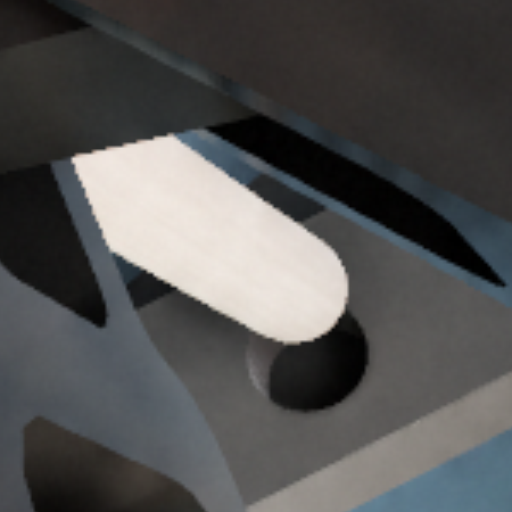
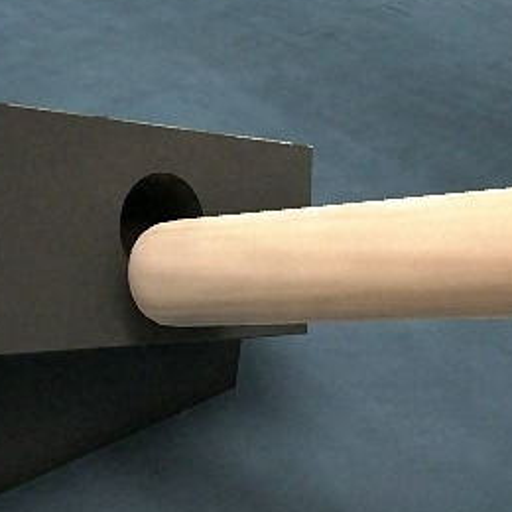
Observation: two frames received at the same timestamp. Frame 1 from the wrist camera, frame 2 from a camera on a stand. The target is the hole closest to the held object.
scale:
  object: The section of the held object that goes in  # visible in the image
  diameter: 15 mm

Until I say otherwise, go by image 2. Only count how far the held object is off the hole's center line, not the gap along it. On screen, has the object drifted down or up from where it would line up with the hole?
Down
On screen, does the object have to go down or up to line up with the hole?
Up
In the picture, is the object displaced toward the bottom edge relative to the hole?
Yes
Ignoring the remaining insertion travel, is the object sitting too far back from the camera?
No.
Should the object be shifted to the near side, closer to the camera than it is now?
No
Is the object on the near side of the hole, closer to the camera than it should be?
Yes
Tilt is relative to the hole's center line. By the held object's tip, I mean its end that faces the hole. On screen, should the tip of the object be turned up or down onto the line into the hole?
up
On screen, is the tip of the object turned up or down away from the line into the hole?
down
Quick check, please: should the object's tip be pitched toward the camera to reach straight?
No
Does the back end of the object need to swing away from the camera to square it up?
No
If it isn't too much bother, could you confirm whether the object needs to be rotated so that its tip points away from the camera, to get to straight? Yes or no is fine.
Yes
